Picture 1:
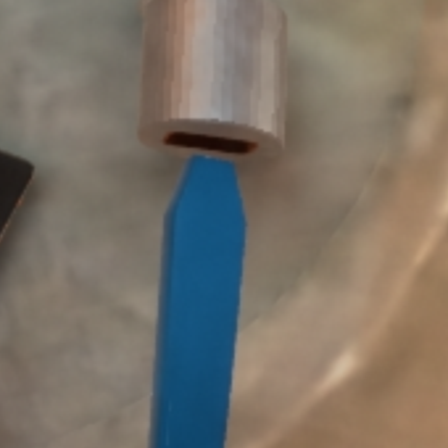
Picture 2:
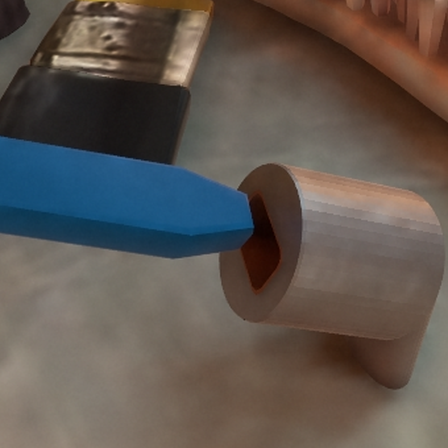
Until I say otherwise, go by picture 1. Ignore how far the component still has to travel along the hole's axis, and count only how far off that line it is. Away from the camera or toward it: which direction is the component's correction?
Away from the camera.
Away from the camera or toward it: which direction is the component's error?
Toward the camera.
